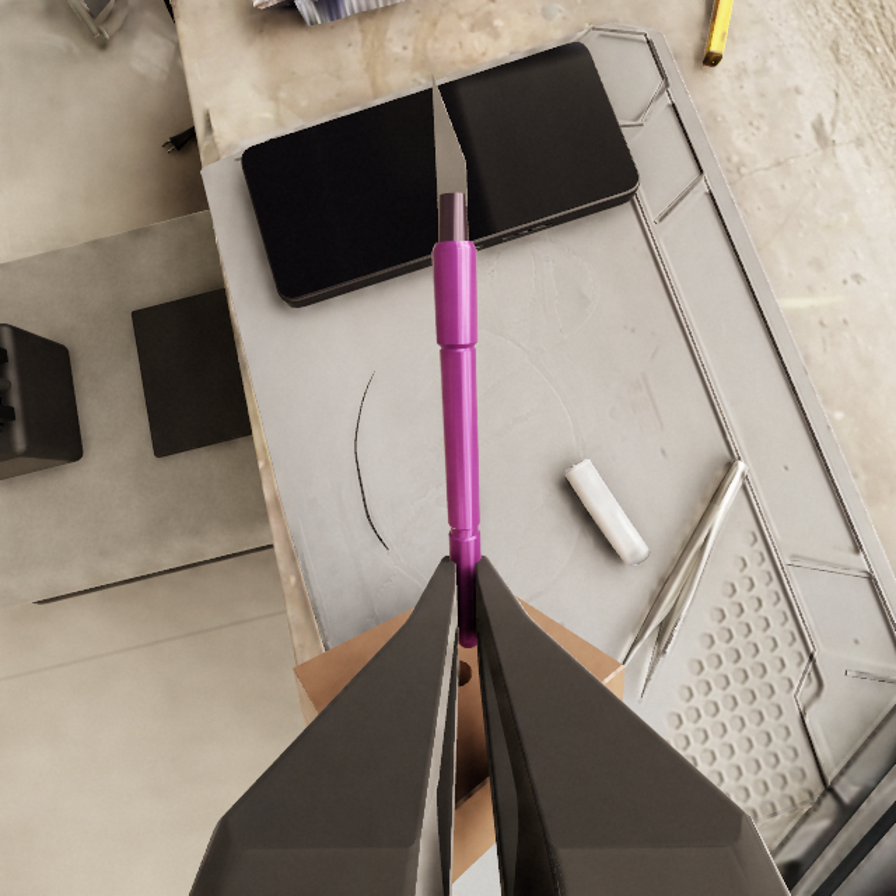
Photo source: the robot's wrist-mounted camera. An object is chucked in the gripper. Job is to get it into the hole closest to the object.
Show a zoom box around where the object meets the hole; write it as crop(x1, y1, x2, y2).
crop(360, 530, 600, 770)
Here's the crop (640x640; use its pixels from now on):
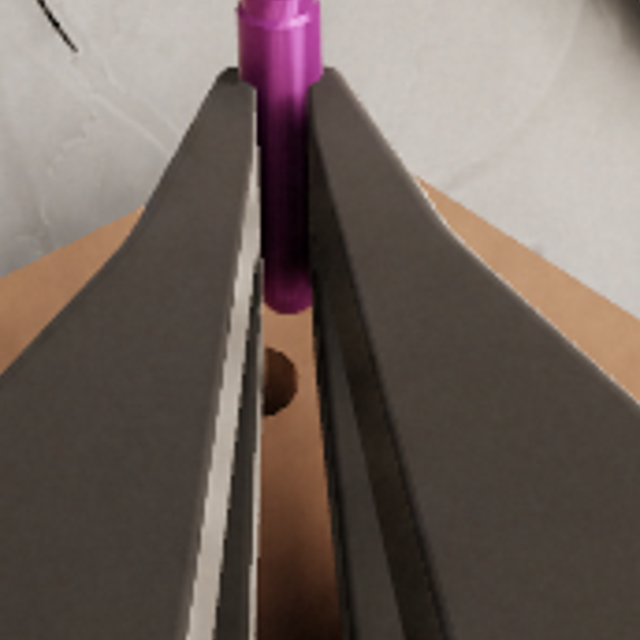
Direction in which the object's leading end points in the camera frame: [0.04, 0.94, 0.33]
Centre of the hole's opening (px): (251, 381)
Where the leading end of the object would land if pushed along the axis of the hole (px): (295, 399)
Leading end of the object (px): (288, 295)
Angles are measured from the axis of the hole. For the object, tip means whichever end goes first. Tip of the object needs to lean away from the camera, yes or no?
No
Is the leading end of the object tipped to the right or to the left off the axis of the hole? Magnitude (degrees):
Left, 1°
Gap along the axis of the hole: 12.6 mm
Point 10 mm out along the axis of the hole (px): (245, 299)
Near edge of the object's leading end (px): (291, 322)
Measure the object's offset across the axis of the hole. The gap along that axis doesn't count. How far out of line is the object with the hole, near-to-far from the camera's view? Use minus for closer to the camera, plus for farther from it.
-2.8 mm
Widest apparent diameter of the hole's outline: 96 px
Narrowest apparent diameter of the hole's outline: 74 px
